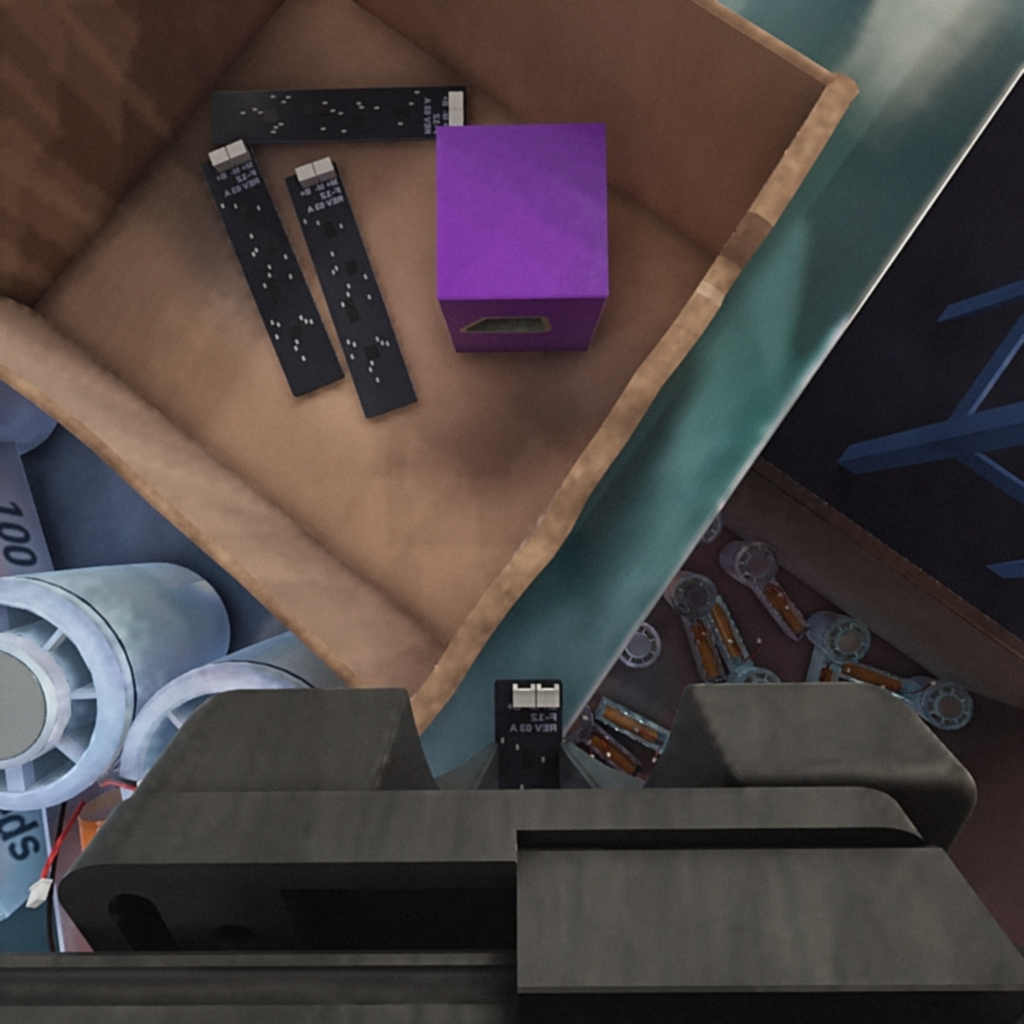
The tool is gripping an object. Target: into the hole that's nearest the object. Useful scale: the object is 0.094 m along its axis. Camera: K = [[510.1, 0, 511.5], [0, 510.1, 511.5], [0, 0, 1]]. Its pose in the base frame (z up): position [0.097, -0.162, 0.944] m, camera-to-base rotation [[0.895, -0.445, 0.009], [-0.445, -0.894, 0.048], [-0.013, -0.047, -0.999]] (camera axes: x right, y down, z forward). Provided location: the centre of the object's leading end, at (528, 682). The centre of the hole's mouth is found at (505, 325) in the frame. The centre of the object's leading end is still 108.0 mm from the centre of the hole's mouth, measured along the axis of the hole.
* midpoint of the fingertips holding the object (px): (526, 753)
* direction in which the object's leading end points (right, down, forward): [-0.01, -0.99, -0.12]
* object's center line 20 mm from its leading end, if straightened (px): (529, 754)
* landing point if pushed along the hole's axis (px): (524, 310)
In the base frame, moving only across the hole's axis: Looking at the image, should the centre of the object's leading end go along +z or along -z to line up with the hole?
-z
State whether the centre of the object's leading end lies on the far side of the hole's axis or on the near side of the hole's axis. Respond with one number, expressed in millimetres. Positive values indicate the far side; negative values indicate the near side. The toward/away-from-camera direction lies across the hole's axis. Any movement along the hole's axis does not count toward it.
-10.5
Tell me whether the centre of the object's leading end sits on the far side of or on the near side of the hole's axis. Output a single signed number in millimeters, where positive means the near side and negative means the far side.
10.5
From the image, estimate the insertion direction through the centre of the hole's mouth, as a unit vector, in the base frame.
[0.44, 0.90, 0.00]
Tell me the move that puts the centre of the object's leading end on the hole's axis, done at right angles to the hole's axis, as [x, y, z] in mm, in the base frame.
[-5.2, 2.5, -10.4]
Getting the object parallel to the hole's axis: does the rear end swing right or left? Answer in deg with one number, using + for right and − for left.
0
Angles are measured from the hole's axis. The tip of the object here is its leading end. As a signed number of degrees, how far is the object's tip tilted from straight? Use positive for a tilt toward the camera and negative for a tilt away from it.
+10°
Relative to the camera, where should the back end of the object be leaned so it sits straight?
Toward the camera
